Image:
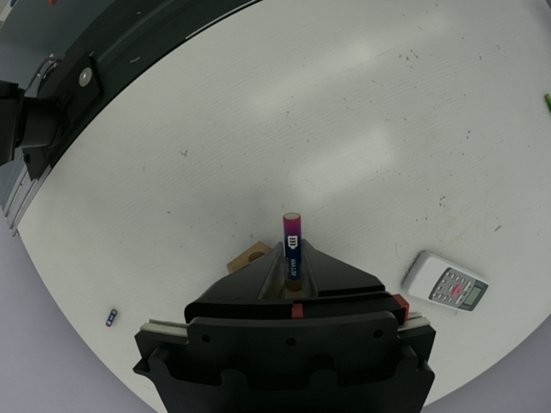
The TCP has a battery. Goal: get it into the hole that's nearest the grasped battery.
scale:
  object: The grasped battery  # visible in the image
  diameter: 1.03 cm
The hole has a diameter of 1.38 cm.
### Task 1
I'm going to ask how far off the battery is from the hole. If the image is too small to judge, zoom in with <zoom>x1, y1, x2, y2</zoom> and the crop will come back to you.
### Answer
<zoom>240, 220, 340, 320</zoom>
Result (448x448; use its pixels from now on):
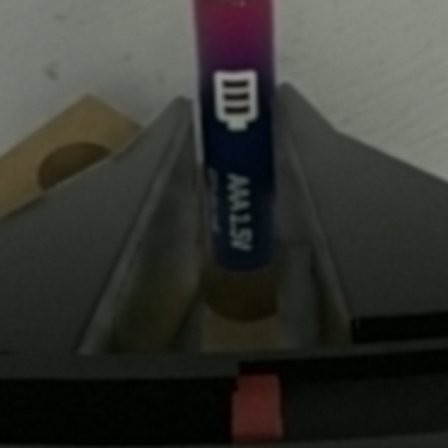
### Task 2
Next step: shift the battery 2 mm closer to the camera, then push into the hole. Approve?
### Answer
No. Swing the battery's back end 10° closer to the camera, pivoting on its leading end. Then make that move, and push it straight in.
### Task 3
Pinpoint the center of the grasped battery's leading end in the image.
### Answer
(244, 257)
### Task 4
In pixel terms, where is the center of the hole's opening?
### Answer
(246, 284)
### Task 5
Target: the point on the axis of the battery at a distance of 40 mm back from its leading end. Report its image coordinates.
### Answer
(233, 14)
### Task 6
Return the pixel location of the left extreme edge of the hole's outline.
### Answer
(198, 285)
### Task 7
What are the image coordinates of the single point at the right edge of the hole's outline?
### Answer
(293, 282)
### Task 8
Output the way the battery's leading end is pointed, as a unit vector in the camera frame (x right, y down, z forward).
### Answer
[0.08, 0.91, 0.41]
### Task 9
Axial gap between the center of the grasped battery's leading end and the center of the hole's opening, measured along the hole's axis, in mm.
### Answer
4 mm
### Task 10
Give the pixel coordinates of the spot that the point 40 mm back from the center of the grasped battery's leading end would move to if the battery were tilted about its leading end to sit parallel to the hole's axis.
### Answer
(238, 47)
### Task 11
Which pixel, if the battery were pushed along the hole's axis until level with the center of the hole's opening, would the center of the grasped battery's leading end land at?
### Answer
(245, 275)
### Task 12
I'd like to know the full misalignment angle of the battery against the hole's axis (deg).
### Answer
10°
